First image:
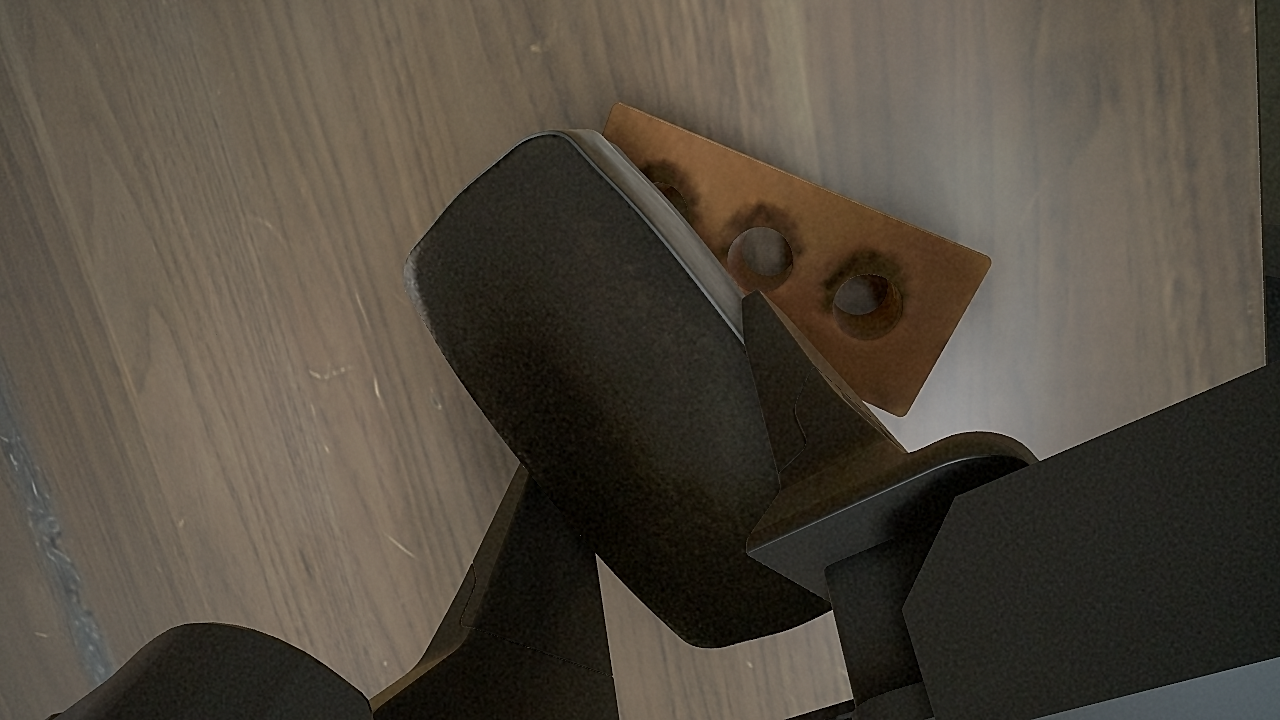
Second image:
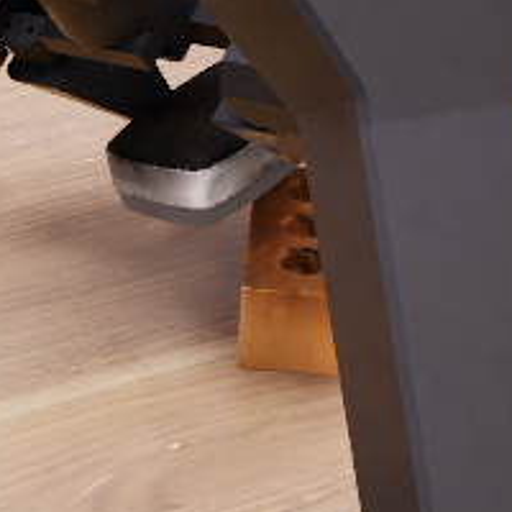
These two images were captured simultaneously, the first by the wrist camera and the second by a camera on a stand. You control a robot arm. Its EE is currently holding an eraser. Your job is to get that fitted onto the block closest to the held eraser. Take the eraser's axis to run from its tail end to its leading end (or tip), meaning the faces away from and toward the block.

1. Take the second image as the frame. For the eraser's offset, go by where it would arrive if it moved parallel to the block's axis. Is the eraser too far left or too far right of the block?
left
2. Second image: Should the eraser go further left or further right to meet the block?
right
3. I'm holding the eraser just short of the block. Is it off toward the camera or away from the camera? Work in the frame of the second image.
It's off away from the camera.
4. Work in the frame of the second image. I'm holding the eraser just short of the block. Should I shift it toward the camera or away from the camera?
I should shift it toward the camera.
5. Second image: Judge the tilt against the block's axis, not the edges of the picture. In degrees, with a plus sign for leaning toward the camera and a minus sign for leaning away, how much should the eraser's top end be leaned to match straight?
+2°
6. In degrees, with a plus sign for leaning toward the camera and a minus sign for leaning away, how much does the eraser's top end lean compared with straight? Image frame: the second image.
-2°
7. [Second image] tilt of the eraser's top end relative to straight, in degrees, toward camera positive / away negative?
-2°
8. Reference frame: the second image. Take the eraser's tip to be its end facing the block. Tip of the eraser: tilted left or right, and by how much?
Right by 10°
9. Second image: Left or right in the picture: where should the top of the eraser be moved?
Right
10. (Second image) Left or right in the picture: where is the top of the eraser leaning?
Left
